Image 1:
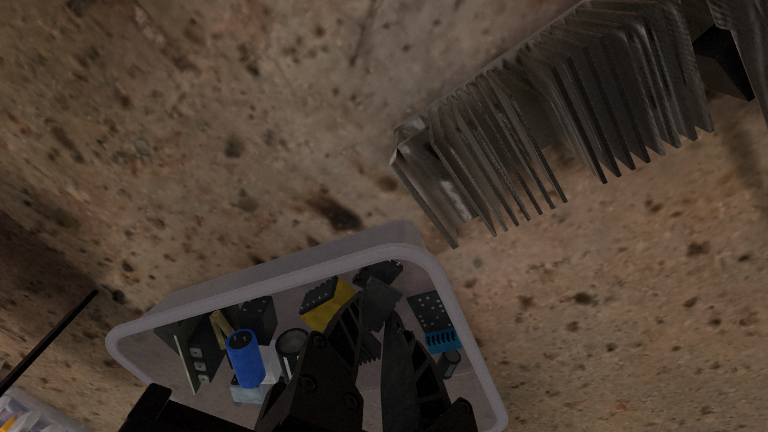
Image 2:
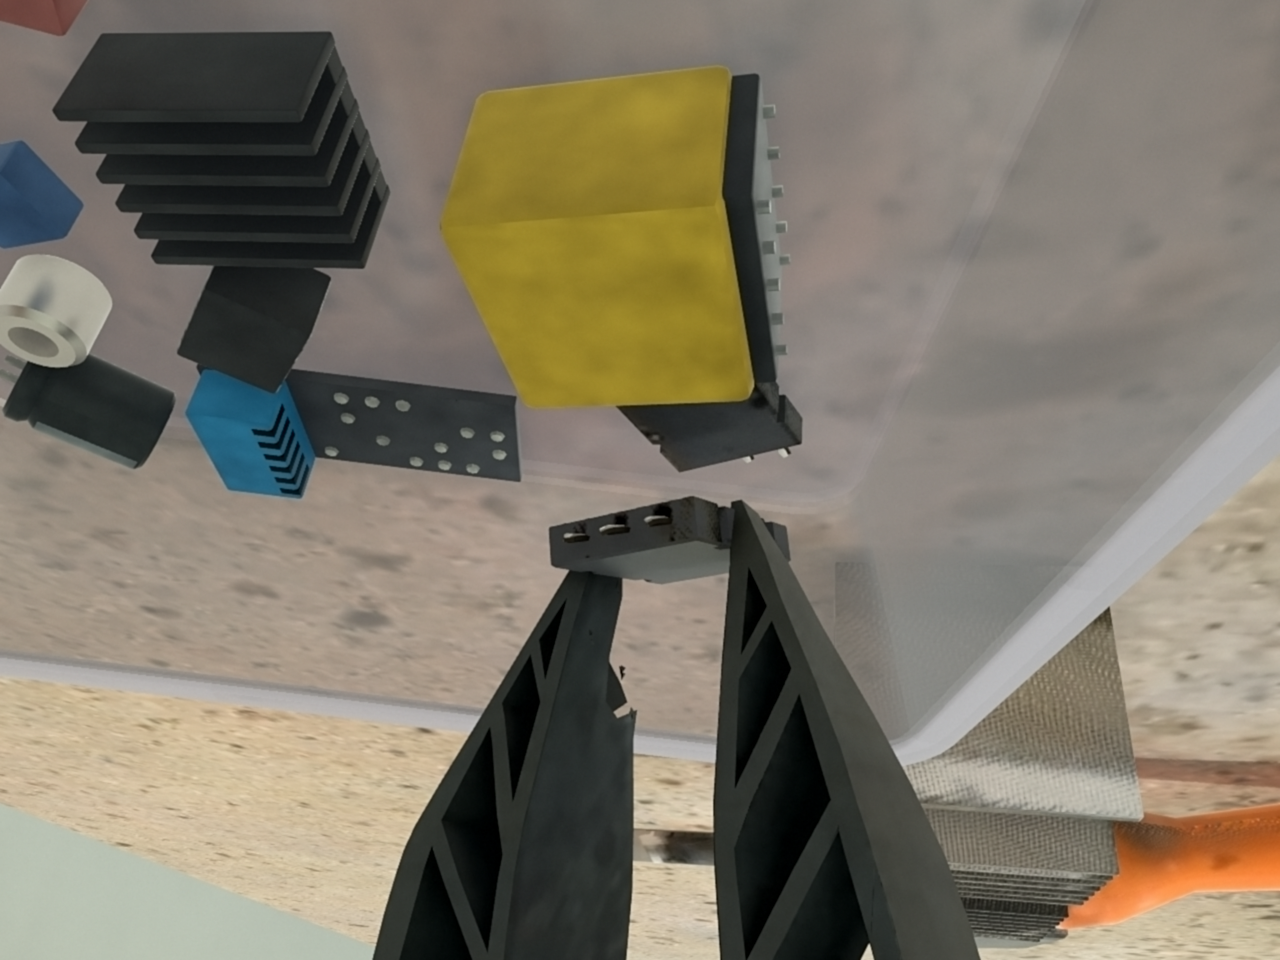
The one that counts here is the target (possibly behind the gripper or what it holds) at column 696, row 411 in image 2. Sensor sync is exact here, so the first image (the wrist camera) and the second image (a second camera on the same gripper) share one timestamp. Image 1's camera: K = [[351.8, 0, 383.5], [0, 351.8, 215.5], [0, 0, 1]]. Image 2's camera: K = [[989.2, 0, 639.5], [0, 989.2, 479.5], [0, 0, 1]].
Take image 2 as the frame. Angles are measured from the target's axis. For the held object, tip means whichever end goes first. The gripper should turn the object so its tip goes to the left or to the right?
So the tip goes to the right.

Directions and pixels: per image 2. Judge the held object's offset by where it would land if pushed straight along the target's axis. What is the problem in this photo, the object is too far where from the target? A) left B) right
A

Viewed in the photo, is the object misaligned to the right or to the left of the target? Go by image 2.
Left

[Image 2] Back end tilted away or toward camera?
away

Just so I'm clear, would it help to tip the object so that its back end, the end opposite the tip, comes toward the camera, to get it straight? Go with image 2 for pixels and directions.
Yes
